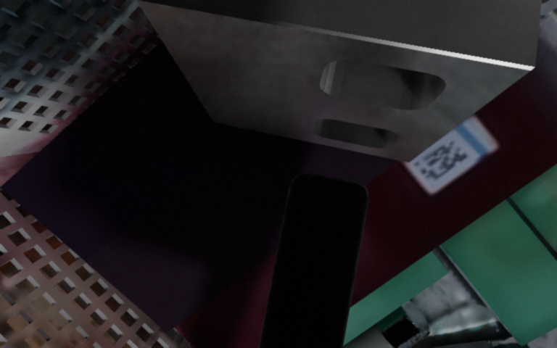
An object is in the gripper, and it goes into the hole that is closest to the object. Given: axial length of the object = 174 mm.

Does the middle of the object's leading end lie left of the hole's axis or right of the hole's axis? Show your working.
Leading end at [330, 178], hole at [353, 134]
Gap along the axis ≈ 13.7 mm
Pushed straight in, it lands at [338, 137]
Its miss has a component of 13.8 px left
Scale that way ≈ 3.3 px/mm
Offset = 13.8 / 3.3 = 4.2 mm
Answer: left
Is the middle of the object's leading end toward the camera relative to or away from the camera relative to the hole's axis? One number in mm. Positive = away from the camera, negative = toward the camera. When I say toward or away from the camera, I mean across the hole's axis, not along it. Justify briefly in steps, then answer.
Leading end at [330, 178], hole at [353, 134]
Gap along the axis ≈ 13.7 mm
Pushed straight in, it lands at [338, 137]
Its miss has a component of 5.4 px away from the camera
Scale that way ≈ 1.08 px/mm
Offset = 5.4 / 1.08 = 5.0 mm
Answer: 5.0
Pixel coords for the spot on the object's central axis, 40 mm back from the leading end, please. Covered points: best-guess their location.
[305, 313]
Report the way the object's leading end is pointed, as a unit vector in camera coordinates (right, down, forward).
[0.21, -0.96, 0.19]
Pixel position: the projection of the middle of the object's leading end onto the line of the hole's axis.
[344, 178]
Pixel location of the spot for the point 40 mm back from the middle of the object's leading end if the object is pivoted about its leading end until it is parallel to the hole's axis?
[302, 312]
